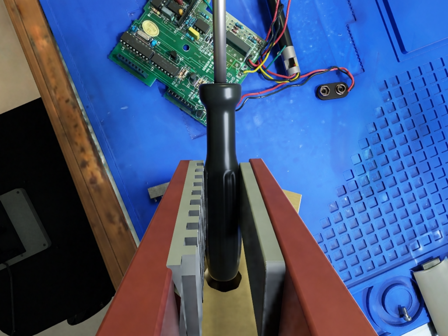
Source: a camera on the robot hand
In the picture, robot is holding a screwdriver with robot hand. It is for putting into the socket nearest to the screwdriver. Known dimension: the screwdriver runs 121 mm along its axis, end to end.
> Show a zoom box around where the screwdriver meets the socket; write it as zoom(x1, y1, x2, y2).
zoom(160, 160, 330, 330)
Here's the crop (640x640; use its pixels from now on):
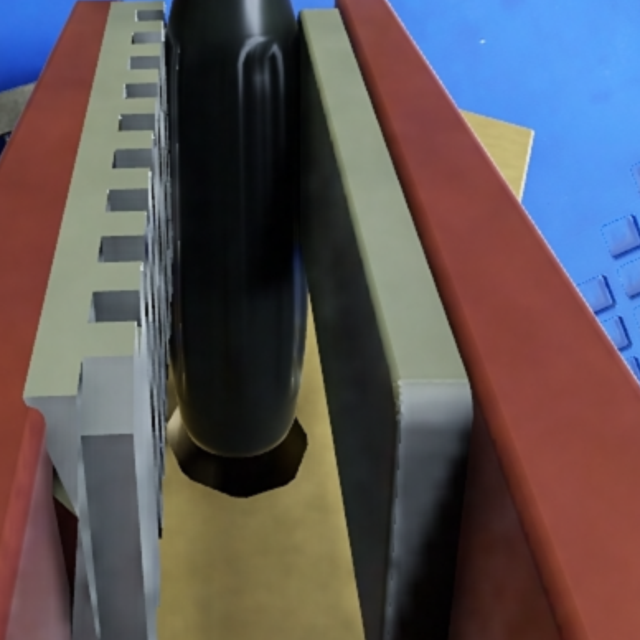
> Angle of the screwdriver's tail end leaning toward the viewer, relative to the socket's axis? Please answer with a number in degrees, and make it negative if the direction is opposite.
-6
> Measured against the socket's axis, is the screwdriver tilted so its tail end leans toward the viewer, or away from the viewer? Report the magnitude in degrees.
away, 6°
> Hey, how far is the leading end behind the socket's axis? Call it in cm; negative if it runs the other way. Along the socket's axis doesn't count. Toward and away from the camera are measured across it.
-0.25
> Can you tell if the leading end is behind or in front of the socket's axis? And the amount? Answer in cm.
in front, 0.25 cm
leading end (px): (238, 428)
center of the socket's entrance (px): (237, 435)
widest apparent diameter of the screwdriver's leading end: 109 px
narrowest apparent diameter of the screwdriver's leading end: 77 px
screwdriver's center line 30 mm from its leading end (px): (233, 109)
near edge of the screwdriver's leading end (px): (230, 469)
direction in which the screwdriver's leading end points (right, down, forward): [0.01, 0.95, 0.32]
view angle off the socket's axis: 42°
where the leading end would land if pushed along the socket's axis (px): (233, 457)
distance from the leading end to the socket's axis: 0.25 cm
